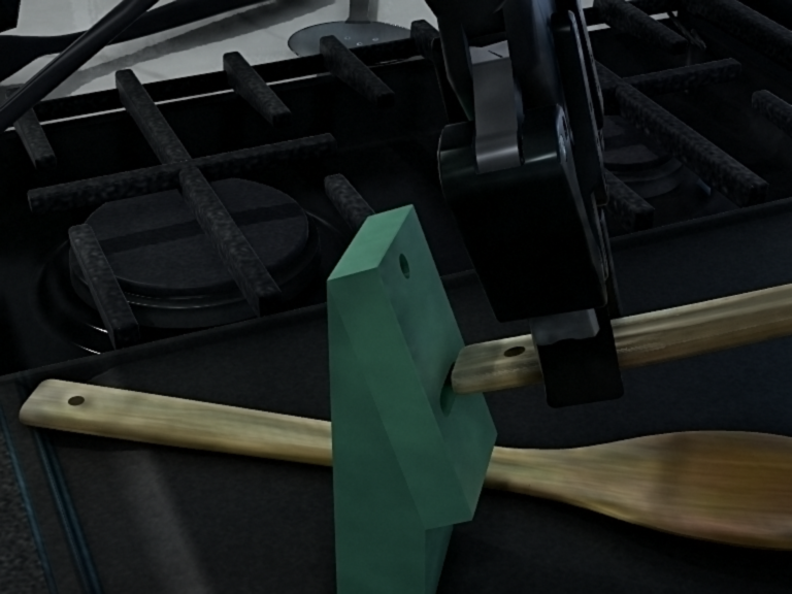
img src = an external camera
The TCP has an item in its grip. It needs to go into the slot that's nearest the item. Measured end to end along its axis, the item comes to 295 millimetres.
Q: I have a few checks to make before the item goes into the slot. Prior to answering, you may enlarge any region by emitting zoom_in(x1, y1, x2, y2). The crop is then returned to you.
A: zoom_in(300, 114, 780, 594)
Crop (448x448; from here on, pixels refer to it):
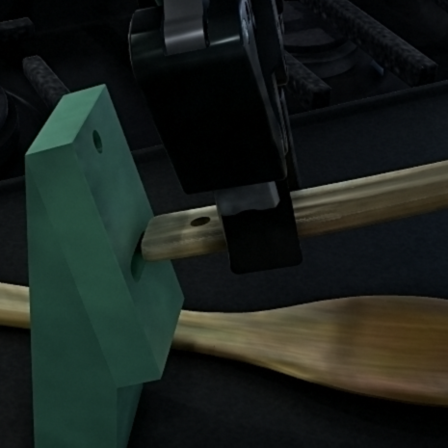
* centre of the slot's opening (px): [140, 255]
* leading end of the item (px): [147, 239]
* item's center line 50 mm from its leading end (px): [305, 203]
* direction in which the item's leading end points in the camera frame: [-0.93, 0.23, 0.30]
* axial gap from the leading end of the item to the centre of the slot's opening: 2.7 mm
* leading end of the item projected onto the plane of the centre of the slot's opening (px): [139, 241]
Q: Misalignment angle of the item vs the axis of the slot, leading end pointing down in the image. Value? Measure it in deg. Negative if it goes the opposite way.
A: -1
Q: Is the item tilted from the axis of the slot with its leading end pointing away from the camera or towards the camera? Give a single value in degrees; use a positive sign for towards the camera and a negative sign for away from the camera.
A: 1
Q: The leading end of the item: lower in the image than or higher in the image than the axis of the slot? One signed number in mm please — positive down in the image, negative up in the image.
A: -4.3
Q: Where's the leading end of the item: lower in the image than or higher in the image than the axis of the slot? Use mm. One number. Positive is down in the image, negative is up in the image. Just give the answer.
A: -4.3
